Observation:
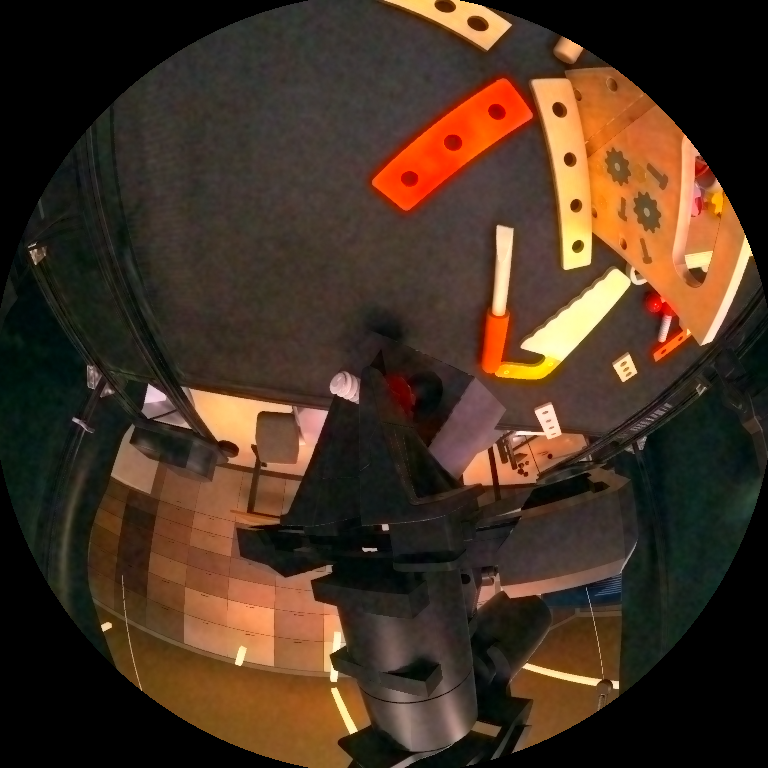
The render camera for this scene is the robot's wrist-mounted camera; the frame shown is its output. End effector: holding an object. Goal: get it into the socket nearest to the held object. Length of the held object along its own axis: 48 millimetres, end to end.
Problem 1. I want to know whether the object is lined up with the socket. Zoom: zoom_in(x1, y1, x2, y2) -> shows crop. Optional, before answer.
zoom_in(310, 330, 490, 510)
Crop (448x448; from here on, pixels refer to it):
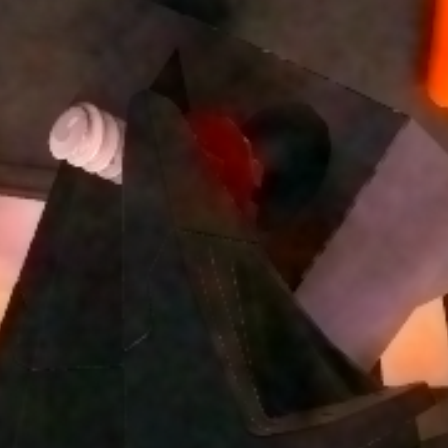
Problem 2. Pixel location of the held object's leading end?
(216, 196)
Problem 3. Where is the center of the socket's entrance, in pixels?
(268, 165)
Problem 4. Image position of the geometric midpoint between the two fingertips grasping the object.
(125, 106)
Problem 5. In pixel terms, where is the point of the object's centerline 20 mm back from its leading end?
(164, 172)
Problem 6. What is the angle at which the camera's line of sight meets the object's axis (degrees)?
37
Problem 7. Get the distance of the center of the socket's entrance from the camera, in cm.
16.0 cm
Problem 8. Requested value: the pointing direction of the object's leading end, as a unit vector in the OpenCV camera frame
[0.59, 0.32, 0.74]
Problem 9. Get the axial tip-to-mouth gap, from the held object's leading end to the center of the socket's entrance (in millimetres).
7
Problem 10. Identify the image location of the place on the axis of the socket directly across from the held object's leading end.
(250, 153)
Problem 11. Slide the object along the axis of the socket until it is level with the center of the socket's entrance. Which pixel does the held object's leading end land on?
(235, 207)
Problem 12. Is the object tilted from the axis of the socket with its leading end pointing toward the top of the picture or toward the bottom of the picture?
Up
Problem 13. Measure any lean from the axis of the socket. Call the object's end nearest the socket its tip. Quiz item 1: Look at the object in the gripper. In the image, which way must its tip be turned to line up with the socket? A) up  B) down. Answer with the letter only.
B
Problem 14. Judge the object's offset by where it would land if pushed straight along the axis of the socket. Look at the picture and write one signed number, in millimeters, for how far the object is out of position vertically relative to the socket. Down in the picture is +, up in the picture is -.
+13 mm
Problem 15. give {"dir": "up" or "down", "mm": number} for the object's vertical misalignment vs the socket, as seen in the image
{"dir": "down", "mm": 13}
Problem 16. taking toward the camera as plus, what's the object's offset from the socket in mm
-2 mm
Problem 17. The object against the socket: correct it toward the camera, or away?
toward the camera
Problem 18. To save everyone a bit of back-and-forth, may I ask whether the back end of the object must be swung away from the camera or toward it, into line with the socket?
Away
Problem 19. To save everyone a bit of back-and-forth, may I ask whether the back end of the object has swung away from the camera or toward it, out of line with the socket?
Toward
